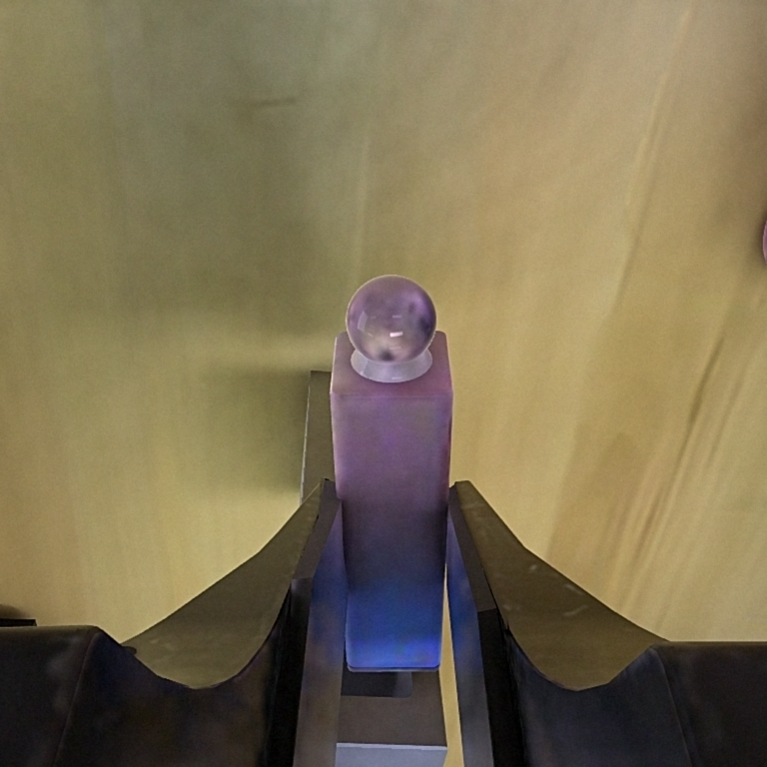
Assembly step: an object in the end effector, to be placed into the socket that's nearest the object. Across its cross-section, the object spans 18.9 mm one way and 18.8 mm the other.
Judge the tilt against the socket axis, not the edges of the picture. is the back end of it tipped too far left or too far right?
left
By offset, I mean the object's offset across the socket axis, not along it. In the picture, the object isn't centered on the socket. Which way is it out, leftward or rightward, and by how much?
Rightward, 5.0 mm
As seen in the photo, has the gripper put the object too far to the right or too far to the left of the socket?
It has put it too far to the right.
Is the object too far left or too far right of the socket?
right
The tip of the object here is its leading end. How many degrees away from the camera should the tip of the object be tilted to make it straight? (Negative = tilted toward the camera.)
-2°
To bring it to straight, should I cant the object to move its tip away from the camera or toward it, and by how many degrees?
Tip toward the camera, 2°
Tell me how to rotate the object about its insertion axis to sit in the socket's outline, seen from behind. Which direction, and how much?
Counterclockwise, 2 degrees
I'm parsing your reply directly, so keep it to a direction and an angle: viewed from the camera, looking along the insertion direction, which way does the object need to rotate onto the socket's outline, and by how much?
counterclockwise 2°
